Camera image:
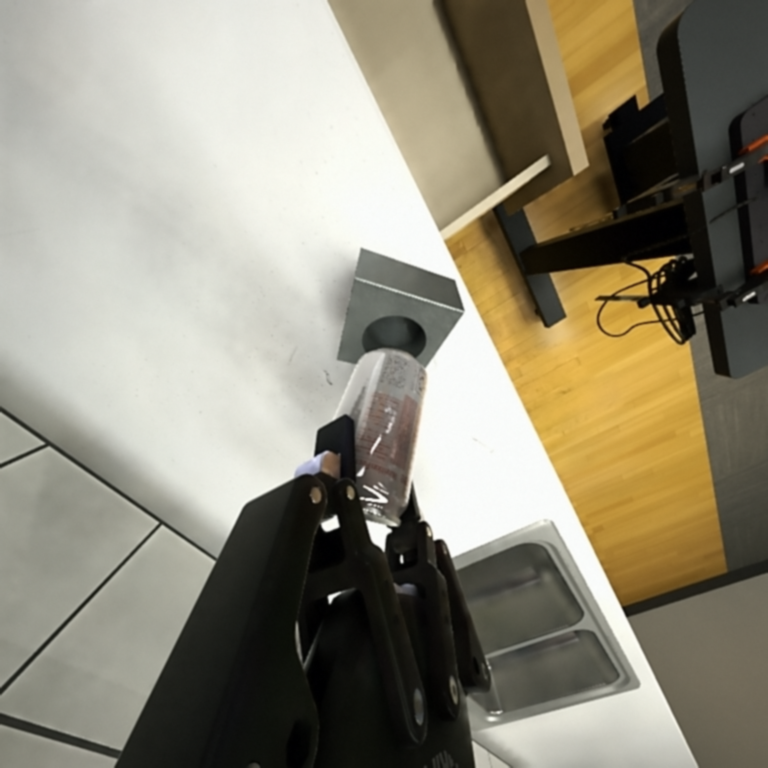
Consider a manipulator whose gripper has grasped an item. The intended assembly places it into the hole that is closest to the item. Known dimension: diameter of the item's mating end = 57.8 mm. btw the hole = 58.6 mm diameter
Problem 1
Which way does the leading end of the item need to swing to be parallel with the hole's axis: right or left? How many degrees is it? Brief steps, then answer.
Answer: Leading end at (394, 368)
50 mm back along its center line: (377, 423)
If it were straight, that would be at (394, 424)
The difference has a component of 16.4 px left
At about 1.48 px/mm, that's 16.4 / 1.48 = 11.1 mm
Its rear end leans asin(11.1 / 50) = 13° that way, so its leading end points right
Final answer: 13° left
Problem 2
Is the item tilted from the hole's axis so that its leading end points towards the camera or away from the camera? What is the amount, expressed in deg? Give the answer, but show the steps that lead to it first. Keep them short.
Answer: Leading end at (394, 368)
50 mm back along its center line: (377, 423)
If it were straight, that would be at (394, 424)
The difference has a component of 0.9 px away from the camera
At about 0.7 px/mm, that's 0.9 / 0.7 = 1.3 mm
Its rear end leans asin(1.3 / 50) = 1° that way, so its leading end points towards the camera
Final answer: 1° towards
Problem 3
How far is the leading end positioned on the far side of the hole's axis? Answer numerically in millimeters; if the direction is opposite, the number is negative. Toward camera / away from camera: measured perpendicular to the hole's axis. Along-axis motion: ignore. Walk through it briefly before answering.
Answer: Leading end at (394, 368), hole at (393, 342)
Gap along the axis ≈ 35.7 mm
Pushed straight in, it lands at (394, 338)
Its miss has a component of 3.9 px towards the camera
Scale that way ≈ 0.84 px/mm
Offset = 3.9 / 0.84 = 4.6 mm
Final answer: -4.6
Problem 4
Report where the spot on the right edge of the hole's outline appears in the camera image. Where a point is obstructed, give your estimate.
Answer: (426, 342)
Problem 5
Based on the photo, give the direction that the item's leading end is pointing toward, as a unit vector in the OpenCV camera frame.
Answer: [0.25, -0.79, 0.57]
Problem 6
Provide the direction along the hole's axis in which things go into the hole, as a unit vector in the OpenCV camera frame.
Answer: [0.03, -0.79, 0.61]
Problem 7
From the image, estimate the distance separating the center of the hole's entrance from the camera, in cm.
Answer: 21.4 cm
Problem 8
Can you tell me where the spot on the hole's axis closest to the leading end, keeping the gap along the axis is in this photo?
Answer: (393, 372)
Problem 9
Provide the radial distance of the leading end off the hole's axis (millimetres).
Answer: 4.6
